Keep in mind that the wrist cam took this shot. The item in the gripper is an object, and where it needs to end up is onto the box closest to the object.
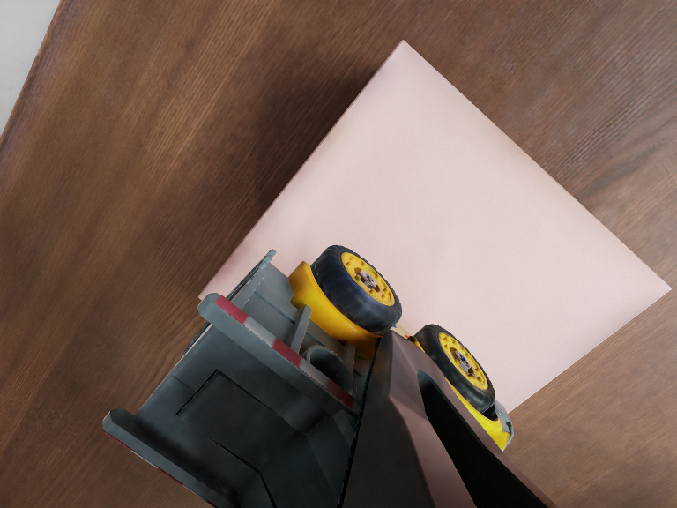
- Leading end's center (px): [355, 351]
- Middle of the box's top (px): [410, 293]
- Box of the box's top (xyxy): [196, 37, 674, 485]
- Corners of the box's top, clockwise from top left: [402, 37], [674, 289], [415, 485], [196, 297]
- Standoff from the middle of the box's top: 76.0 mm
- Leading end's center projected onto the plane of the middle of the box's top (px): [373, 284]
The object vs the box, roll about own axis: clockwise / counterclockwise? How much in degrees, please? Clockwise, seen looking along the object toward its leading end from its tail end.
Clockwise, 0.7°
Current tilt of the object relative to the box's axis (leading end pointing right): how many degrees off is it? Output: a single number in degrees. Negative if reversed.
-4.9
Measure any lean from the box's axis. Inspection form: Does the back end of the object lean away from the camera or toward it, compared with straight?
The back end leans 4.0° away from the camera.
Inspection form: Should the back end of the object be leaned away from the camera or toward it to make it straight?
The back end should be leaned 4.0° toward the camera.
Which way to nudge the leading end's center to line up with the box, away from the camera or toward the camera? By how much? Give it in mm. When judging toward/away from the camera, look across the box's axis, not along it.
Away, 2.1 mm
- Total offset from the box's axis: 20.8 mm
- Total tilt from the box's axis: 6.3°
